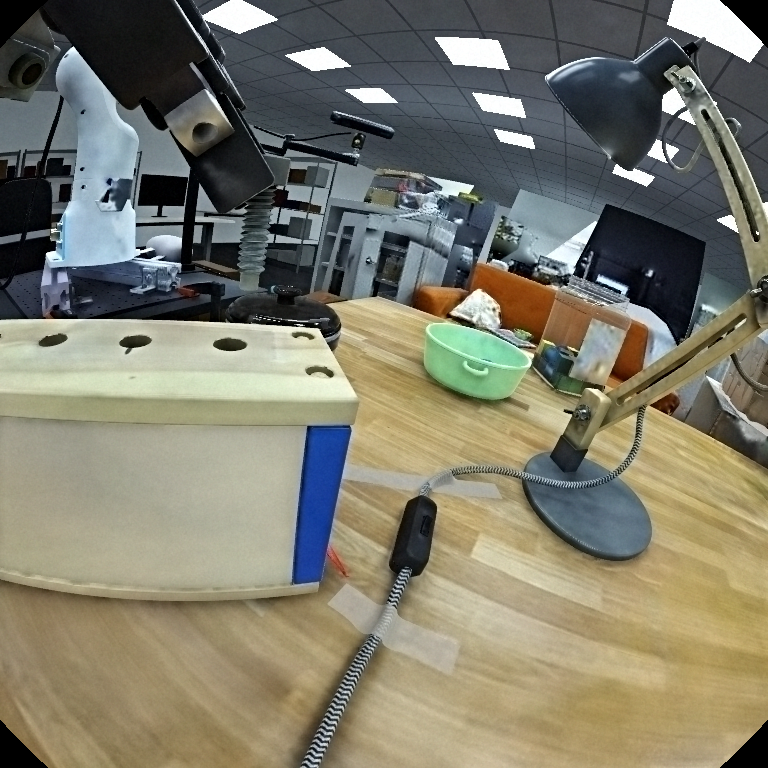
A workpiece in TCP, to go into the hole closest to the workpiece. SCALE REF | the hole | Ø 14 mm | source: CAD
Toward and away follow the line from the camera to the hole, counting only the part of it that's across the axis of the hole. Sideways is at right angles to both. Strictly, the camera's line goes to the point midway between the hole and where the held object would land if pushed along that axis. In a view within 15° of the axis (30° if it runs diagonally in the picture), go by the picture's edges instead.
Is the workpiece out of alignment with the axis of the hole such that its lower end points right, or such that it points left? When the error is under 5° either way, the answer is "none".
none

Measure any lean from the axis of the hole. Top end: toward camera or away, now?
toward

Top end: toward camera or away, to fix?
away

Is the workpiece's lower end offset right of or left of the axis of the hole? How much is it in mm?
right, 5.8 mm
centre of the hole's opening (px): (229, 344)
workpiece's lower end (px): (248, 288)
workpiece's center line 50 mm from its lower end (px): (267, 160)
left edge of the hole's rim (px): (212, 343)
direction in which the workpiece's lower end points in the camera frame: [-0.22, 0.85, 0.47]
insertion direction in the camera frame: [-0.22, 0.88, 0.42]
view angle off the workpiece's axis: 74°
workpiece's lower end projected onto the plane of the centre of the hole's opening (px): (243, 341)
